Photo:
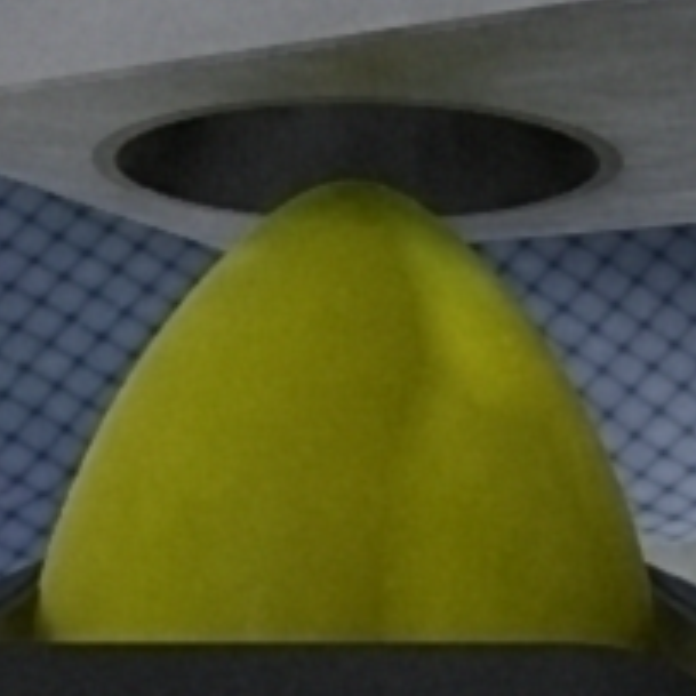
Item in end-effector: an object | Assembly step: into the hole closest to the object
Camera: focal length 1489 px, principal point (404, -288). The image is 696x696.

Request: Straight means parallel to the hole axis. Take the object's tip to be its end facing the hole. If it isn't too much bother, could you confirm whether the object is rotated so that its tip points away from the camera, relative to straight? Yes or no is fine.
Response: Yes

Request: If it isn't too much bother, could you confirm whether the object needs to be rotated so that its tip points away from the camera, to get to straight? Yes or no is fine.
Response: No

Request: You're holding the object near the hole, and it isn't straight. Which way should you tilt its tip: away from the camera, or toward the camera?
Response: toward

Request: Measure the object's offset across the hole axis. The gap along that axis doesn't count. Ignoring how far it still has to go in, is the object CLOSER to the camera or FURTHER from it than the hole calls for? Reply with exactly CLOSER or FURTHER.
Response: CLOSER
